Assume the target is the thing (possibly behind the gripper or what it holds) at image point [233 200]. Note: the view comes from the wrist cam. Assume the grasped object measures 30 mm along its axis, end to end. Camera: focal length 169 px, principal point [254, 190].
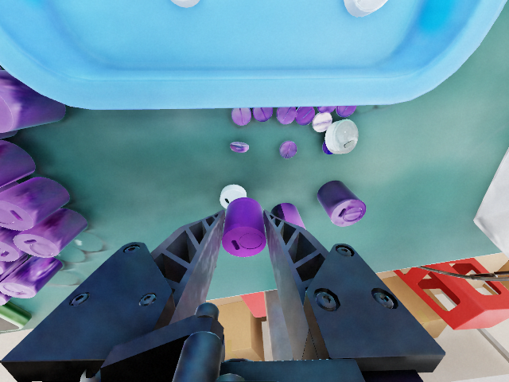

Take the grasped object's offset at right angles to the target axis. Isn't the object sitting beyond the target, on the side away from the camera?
No
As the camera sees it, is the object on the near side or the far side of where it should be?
the near side
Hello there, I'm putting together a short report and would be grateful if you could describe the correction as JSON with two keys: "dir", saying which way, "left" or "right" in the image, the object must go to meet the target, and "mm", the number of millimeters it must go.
{"dir": "left", "mm": 9}
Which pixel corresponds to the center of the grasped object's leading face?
[244, 211]
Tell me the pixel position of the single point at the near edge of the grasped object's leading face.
[245, 196]
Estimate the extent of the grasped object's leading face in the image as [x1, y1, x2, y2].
[226, 197, 262, 225]
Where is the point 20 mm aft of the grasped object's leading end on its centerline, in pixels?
[244, 231]
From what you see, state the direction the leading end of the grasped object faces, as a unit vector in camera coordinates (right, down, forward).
[-0.05, -0.53, 0.84]
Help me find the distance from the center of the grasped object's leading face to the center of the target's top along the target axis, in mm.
18
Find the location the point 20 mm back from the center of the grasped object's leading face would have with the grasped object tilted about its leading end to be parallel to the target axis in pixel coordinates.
[244, 231]
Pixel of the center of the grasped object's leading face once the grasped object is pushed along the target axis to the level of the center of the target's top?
[244, 198]
